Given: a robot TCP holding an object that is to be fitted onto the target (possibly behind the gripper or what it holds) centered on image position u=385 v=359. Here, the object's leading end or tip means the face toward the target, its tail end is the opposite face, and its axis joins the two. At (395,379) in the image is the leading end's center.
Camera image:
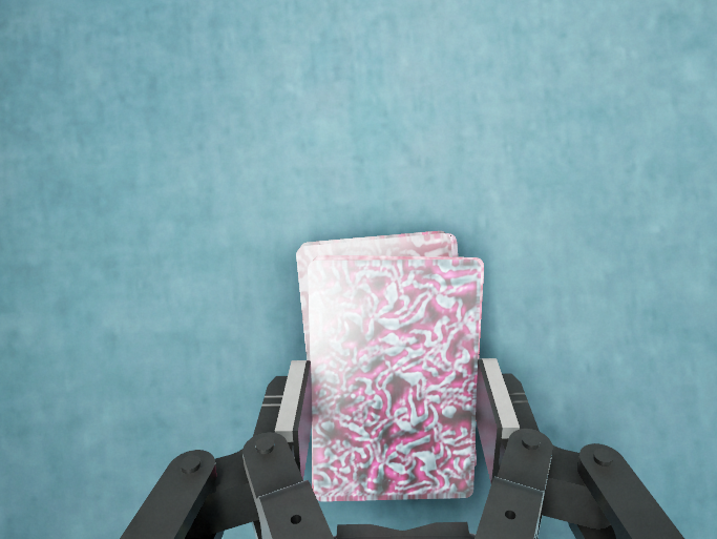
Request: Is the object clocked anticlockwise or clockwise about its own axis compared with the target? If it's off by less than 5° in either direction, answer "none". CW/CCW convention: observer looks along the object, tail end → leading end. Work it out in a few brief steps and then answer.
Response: Across its leading end, its midline runs from (311,379) to (477,380)
Matched to the target, that would run from (312,388) to (477,370)
So it's rolled about 7° clockwise
Final answer: clockwise
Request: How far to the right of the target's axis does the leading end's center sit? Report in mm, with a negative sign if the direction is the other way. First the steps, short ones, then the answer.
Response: Leading end at (395,379), target at (385,359)
Gap along the axis ≈ 12.1 mm
Pushed straight on, it lands at (397,370)
Its miss has a component of 11.8 px to the right
Scale that way ≈ 2.67 px/mm
Offset = 11.8 / 2.67 = 4.4 mm
Final answer: 4.4
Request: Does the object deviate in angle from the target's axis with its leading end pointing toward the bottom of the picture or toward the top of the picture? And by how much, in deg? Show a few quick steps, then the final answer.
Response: Leading end at (395,379)
10 mm back along its center line: (396,393)
If it were straight, that would be at (393,388)
The difference has a component of 5.0 px toward the bottom of the picture
At about 2.97 px/mm, that's 5.0 / 2.97 = 1.7 mm
Its tail end leans asin(1.7 / 10) = 10° that way, so its leading end points toward the top of the picture
Final answer: up, 10°
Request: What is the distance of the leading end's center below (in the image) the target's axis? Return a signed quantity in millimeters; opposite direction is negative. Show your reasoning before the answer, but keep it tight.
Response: Leading end at (395,379), target at (385,359)
Gap along the axis ≈ 12.1 mm
Pushed straight on, it lands at (397,370)
Its miss has a component of 11.5 px toward the bottom of the picture
Scale that way ≈ 2.66 px/mm
Offset = 11.5 / 2.66 = 4.3 mm
Final answer: 4.3
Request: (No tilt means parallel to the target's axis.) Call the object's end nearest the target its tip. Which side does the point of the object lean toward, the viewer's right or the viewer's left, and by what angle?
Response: The viewer's left, 6°
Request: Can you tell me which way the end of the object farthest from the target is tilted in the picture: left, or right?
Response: Right
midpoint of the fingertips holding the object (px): (394,385)
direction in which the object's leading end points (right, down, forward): [-0.04, -0.19, 0.98]
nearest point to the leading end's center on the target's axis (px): (382,367)
